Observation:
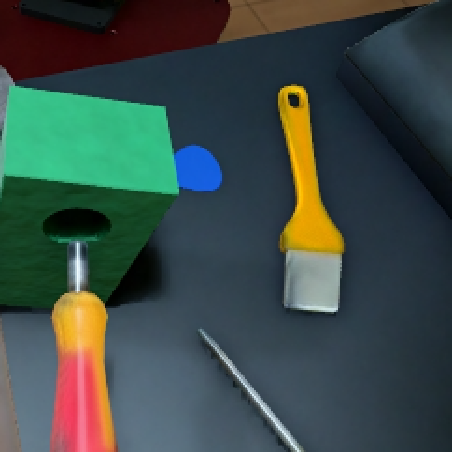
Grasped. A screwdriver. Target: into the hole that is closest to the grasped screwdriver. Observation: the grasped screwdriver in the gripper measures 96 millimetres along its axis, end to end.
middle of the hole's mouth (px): (76, 227)
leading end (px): (77, 243)
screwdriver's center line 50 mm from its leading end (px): (82, 418)
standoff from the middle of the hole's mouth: 6.9 mm
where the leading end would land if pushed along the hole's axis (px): (76, 224)
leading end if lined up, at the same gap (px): (77, 246)
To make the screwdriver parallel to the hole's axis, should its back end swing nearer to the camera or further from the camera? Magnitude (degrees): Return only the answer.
nearer, 13°
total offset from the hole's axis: 2.2 mm
